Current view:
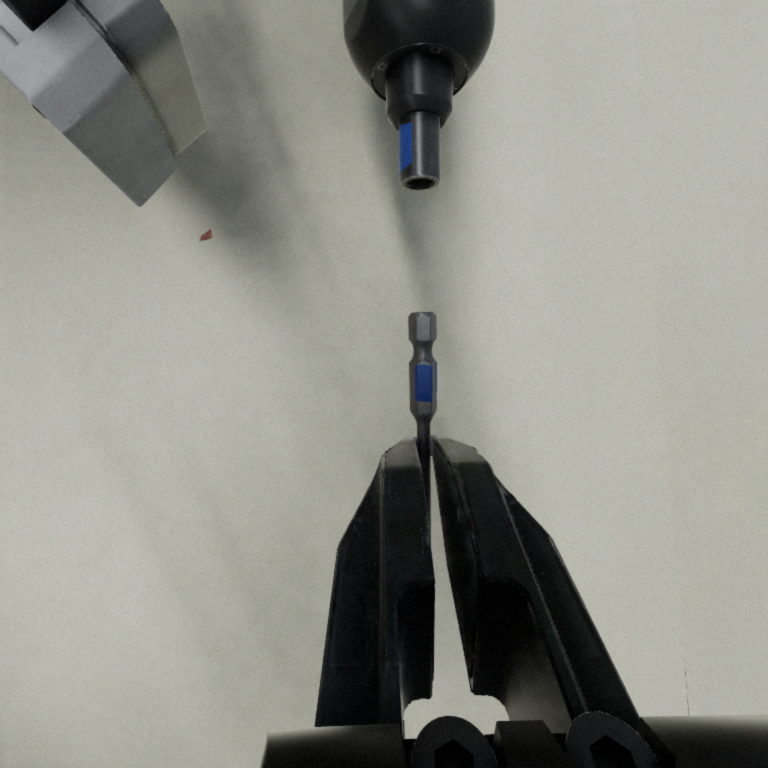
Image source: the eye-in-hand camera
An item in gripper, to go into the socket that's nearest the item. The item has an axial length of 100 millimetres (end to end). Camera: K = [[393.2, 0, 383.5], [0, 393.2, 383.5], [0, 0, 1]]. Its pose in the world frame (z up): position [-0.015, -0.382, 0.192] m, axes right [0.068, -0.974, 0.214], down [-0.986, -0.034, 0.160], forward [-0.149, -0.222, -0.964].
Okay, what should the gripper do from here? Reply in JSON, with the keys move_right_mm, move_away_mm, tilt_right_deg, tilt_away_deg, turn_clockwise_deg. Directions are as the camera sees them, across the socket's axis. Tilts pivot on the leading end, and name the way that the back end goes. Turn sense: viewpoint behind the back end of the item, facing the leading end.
{"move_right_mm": -0.3, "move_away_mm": 6.1, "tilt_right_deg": 0, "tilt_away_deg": -4, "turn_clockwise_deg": 0}

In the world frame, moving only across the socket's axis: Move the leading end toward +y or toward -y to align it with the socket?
-y

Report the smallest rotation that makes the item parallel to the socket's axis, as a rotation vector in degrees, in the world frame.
[0, 4, -1]

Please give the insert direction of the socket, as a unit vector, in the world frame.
[1.00, 0.08, -0.04]

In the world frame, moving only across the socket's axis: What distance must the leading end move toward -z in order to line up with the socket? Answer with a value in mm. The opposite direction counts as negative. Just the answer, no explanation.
5.9

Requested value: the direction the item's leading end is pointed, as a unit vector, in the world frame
[0.99, 0.11, 0.03]

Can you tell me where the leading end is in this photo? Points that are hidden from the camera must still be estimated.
(422, 311)

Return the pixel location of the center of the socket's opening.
(419, 184)

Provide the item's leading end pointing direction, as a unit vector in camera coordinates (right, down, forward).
[-0.03, -0.98, -0.20]

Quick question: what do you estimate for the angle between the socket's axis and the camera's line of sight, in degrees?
70°

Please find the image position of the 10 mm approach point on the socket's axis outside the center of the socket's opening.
(420, 224)

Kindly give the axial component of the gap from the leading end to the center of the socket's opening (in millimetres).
32.5 mm

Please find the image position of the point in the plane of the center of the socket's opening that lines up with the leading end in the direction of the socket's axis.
(421, 174)
